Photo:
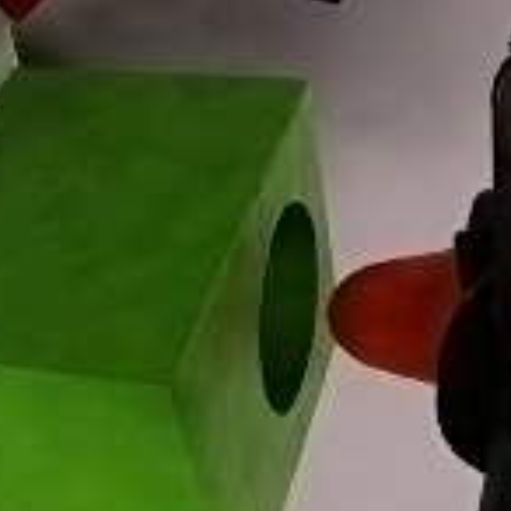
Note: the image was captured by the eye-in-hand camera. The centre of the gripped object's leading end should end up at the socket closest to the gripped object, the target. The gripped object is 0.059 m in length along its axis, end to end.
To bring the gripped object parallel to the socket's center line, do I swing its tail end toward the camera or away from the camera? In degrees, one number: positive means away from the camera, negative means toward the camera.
-1

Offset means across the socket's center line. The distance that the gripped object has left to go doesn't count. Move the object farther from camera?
No

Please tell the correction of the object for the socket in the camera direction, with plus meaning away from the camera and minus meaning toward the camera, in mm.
-5.3 mm

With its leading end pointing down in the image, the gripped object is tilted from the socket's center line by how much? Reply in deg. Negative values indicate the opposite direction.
1

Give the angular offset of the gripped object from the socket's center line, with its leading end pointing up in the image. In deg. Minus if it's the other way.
-1
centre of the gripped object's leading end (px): [327, 311]
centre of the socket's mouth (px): [289, 308]
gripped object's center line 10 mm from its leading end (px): [393, 316]
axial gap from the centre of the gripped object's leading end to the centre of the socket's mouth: 4.4 mm
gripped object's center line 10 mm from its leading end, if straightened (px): [393, 317]
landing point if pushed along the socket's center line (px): [299, 309]
